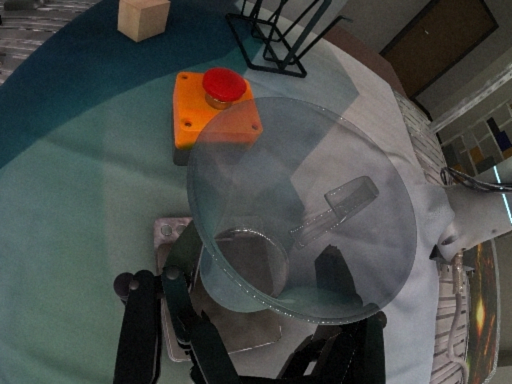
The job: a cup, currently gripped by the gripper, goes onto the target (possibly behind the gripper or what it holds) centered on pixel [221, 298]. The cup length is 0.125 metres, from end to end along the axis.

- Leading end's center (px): (244,268)
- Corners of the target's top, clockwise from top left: (156,242), (265,236), (282,339), (172,362)
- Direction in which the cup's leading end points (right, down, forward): [-0.26, 0.51, 0.82]
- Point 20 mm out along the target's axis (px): (228,299)
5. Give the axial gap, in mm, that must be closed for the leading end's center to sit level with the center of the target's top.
Can't tell exactly at this size: about 18 to 39 mm. A closer look would help.
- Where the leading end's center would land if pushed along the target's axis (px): (235,270)
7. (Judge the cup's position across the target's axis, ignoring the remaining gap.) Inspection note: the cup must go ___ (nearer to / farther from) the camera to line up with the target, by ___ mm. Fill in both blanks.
Nearer to, 14.4 mm
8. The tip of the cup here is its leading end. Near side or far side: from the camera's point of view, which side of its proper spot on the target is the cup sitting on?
Far side
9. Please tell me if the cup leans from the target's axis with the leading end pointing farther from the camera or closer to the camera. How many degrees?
7° farther
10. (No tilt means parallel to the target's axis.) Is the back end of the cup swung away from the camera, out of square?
No
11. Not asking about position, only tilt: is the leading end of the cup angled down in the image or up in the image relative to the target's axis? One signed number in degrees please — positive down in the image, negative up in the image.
+8
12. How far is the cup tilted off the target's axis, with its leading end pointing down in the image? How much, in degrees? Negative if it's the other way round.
+8
